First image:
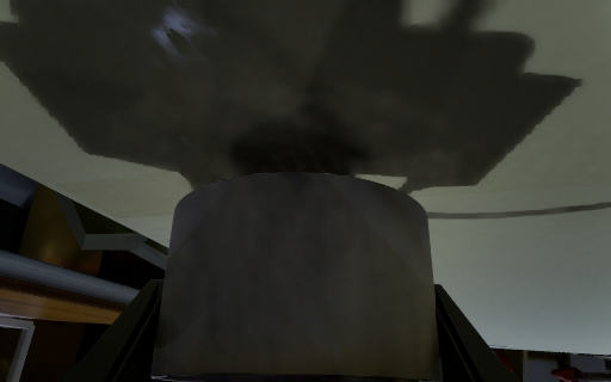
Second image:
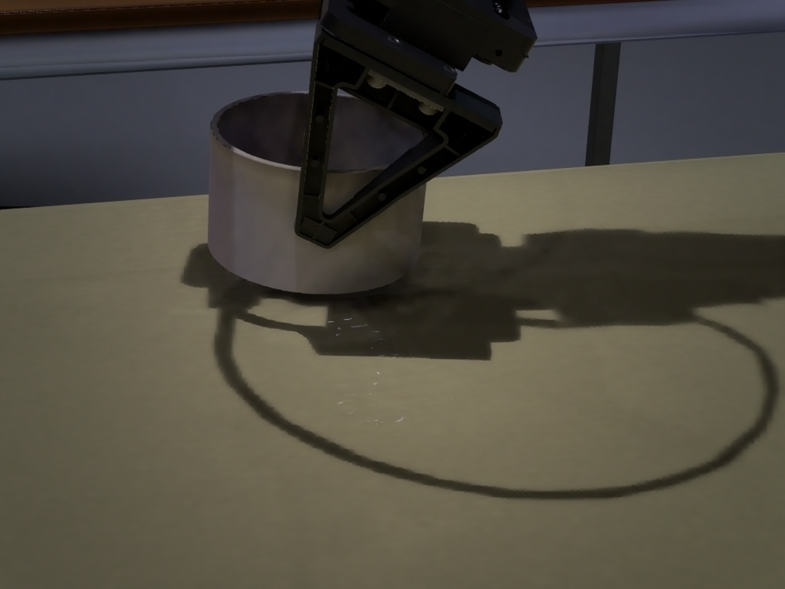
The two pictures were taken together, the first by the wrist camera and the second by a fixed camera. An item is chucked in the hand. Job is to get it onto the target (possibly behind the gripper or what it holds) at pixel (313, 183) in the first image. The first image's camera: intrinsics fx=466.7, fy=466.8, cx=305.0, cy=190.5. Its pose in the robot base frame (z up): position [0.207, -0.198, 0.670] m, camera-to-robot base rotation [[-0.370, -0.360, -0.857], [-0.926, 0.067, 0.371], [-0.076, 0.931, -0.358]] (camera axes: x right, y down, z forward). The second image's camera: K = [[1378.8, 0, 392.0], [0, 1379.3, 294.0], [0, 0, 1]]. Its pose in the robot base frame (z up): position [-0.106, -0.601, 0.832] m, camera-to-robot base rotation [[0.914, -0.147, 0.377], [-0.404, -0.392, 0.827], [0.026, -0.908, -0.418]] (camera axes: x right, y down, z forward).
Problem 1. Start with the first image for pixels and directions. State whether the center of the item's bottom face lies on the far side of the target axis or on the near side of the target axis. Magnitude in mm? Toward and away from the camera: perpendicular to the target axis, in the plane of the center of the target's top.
6.0 mm to the near side
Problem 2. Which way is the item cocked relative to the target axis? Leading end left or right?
Left
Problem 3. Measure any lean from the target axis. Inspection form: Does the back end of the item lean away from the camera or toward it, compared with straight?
The back end leans 3° toward the camera.
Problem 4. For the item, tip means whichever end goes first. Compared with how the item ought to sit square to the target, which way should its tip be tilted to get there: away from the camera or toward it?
Toward it
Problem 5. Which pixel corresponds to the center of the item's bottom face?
(300, 226)
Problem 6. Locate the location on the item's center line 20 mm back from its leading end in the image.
(299, 286)
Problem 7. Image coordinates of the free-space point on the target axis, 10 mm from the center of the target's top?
(311, 209)
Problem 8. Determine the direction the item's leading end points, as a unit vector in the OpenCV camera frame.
[0.02, -0.91, 0.41]
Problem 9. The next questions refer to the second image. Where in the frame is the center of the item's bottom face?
(314, 244)
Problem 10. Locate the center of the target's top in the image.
(298, 290)
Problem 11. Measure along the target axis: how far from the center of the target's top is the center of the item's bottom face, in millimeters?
18.3 mm
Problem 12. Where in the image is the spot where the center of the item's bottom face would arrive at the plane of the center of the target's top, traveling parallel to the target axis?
(313, 287)
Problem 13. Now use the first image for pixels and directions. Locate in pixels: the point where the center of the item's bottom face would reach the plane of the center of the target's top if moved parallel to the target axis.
(305, 175)
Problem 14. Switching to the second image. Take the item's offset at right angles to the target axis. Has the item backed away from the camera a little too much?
Yes
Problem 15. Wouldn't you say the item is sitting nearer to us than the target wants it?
No
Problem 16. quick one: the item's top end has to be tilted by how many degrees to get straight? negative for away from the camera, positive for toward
-3°
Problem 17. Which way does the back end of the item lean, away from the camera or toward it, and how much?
Toward the camera, 3 degrees.
